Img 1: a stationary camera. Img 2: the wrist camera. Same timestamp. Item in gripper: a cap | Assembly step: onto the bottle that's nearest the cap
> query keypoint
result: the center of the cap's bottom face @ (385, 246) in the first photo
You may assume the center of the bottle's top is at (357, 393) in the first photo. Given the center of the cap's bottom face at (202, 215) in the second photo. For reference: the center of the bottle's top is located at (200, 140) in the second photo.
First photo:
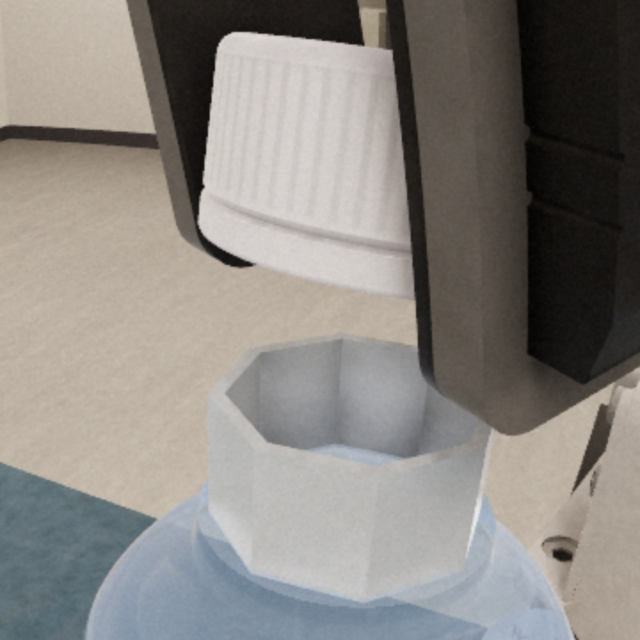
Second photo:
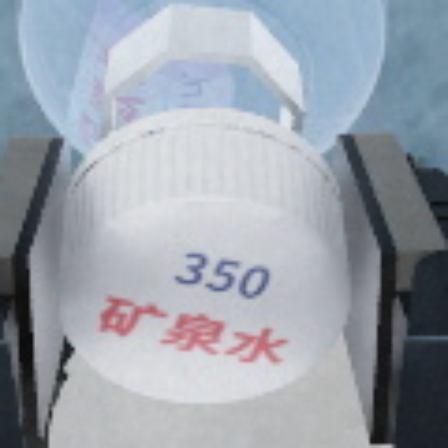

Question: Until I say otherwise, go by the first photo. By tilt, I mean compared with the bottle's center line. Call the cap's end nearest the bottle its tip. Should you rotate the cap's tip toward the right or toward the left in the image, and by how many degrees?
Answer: Toward the right, 5°
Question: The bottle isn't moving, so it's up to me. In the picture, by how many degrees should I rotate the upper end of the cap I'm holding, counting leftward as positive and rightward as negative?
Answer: 5°
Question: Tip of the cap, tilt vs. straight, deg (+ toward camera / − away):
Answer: 5°
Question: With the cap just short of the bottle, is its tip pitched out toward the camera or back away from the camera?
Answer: Out toward the camera
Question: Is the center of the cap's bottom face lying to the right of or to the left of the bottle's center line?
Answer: Right
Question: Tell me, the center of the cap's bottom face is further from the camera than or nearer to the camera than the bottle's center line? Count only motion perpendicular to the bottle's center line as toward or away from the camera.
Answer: Further
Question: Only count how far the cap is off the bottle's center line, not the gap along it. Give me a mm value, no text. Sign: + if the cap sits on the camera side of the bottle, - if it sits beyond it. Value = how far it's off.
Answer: -1.8
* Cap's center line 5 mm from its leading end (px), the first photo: (394, 191)
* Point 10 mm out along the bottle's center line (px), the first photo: (365, 292)
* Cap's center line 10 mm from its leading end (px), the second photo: (203, 272)
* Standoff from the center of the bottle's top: 13.8 mm
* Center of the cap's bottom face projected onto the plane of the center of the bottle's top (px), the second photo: (203, 155)
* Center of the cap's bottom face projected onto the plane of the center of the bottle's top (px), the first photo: (374, 386)
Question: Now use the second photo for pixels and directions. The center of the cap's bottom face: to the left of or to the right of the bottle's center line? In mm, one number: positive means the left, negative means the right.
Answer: -0.5
